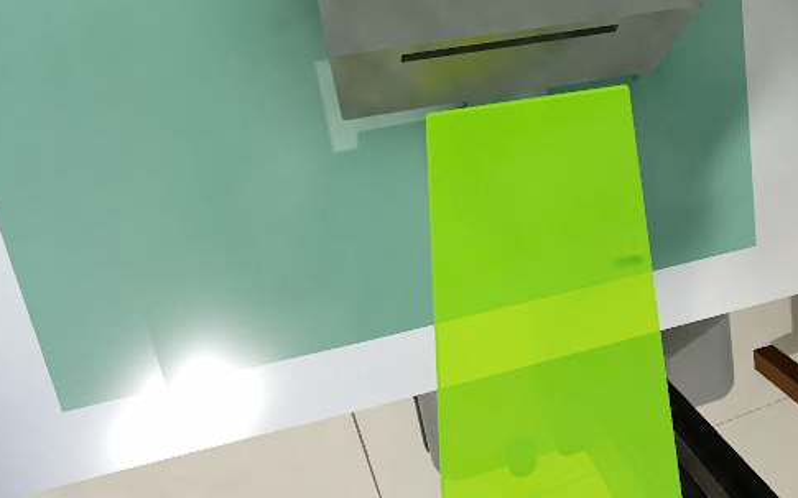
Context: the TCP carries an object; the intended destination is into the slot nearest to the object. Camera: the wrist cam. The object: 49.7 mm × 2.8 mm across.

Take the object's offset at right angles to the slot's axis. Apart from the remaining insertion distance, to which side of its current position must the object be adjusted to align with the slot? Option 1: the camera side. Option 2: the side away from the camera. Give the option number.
1
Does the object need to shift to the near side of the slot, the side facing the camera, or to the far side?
near
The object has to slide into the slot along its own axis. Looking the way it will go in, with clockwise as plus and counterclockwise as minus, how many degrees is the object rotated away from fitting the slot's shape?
-21.2°
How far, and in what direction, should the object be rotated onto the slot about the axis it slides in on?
21.2 degrees clockwise
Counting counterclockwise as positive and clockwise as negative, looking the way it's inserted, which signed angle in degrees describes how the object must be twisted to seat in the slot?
-21.2°
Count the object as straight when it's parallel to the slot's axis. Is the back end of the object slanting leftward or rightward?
It slants leftward.
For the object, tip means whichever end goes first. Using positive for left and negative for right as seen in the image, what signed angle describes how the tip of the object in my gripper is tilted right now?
-9.9°
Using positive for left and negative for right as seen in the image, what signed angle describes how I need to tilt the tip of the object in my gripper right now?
9.9°
